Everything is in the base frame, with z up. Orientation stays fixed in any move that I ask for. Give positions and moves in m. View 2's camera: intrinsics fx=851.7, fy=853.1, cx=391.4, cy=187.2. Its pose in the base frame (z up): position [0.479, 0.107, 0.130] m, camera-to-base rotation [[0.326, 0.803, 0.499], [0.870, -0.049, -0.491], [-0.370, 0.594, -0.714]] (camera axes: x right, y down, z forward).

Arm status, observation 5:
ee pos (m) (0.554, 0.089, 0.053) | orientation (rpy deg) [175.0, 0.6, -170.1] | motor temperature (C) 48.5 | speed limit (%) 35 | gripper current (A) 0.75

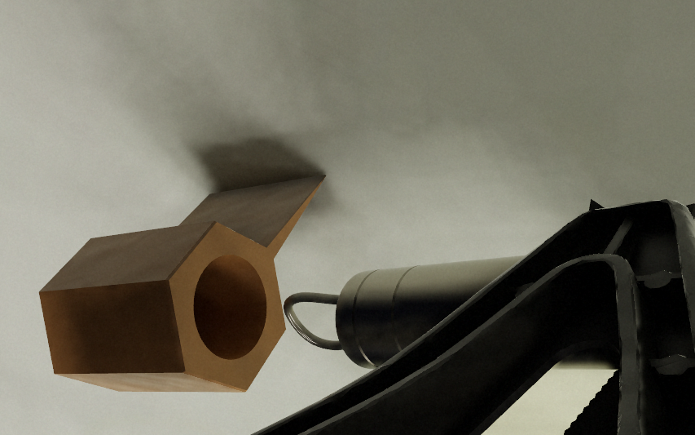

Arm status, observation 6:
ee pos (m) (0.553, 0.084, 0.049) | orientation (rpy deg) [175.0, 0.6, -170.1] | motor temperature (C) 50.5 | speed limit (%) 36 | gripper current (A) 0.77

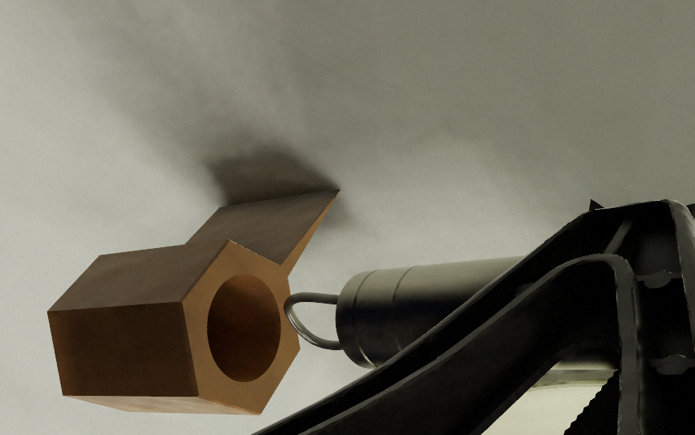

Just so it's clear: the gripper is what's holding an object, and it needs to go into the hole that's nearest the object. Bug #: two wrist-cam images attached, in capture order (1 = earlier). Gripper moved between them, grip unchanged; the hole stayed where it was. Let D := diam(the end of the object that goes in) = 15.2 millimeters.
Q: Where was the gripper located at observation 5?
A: (0.554, 0.089, 0.053)
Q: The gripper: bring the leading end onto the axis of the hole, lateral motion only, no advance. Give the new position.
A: (0.557, 0.084, 0.045)
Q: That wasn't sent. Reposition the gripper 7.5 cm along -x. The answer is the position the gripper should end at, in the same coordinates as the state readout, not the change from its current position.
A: (0.478, 0.084, 0.049)
